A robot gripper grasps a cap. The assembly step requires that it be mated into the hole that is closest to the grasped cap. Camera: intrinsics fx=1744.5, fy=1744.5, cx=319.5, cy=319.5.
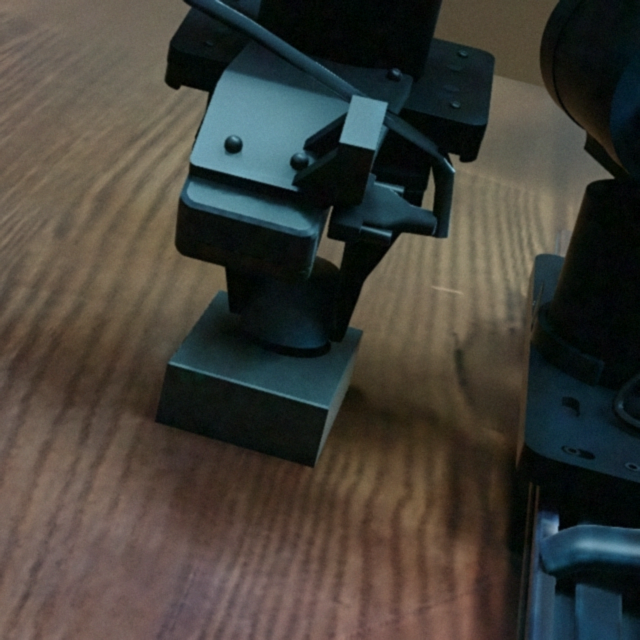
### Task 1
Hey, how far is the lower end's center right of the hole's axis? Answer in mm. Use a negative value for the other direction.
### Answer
-1.8
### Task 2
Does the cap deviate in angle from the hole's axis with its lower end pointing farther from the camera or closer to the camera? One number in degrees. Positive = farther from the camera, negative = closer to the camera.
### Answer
-5
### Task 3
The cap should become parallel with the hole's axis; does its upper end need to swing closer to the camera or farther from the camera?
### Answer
closer
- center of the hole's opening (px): x=286, y=337
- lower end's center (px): x=282, y=331
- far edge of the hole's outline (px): x=290, y=320
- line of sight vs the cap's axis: 73°
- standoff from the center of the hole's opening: 2.3 mm
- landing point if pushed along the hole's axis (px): x=280, y=337
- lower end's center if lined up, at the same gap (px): x=287, y=331
